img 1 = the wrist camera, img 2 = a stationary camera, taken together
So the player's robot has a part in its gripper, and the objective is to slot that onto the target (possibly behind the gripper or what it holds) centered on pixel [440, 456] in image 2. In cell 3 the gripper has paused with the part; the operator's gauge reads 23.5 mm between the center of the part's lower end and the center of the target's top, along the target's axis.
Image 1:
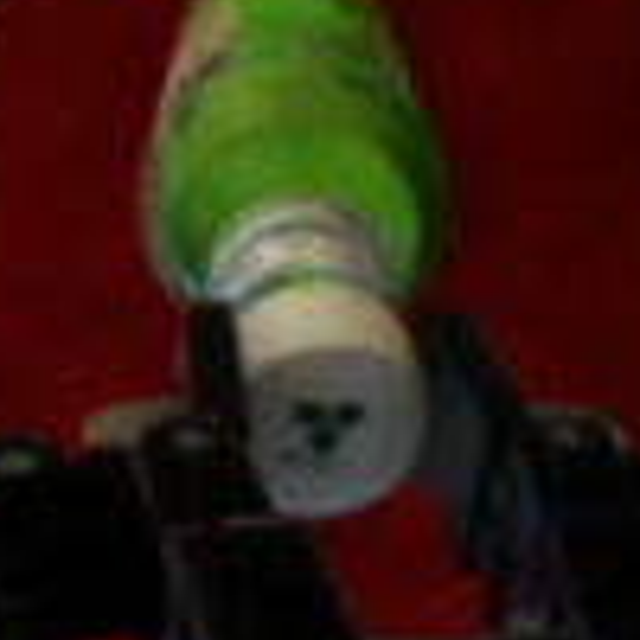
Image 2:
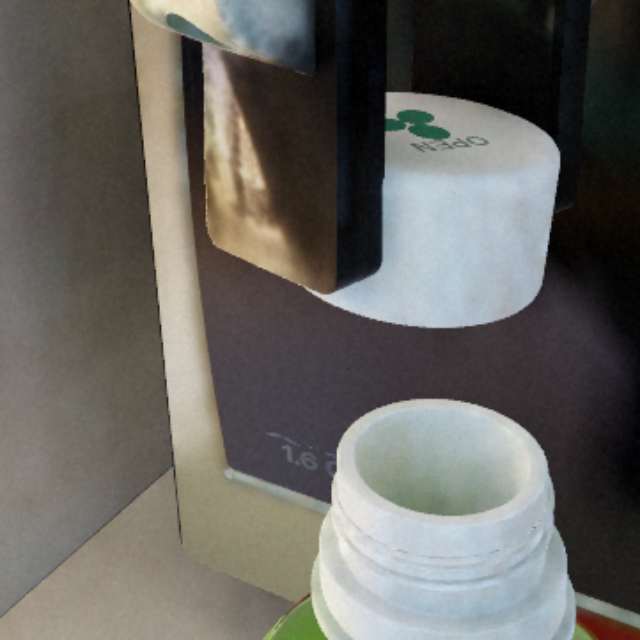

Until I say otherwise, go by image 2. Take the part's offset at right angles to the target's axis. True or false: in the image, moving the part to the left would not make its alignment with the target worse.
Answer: False
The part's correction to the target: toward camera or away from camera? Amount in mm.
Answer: Toward camera, 4 mm.
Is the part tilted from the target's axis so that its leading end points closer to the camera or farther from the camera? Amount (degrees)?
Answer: 2° closer
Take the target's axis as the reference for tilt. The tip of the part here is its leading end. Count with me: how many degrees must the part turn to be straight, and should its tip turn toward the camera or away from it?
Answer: 2 degrees, away from the camera.
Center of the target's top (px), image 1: x=300, y=329
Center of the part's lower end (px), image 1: x=310, y=368
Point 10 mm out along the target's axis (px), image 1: x=301, y=357
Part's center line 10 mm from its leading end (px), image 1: x=319, y=405
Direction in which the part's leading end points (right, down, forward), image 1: [0.02, -0.34, 0.94]
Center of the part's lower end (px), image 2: x=407, y=268
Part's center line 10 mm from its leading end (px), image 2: x=417, y=189
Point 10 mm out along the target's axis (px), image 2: x=440, y=386
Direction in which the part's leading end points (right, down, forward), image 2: [-0.03, 0.94, 0.34]
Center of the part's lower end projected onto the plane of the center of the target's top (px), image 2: x=409, y=434
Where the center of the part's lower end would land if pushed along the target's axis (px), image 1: x=306, y=300
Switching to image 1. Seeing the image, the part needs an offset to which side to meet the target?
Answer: The left
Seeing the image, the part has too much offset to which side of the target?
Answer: The right
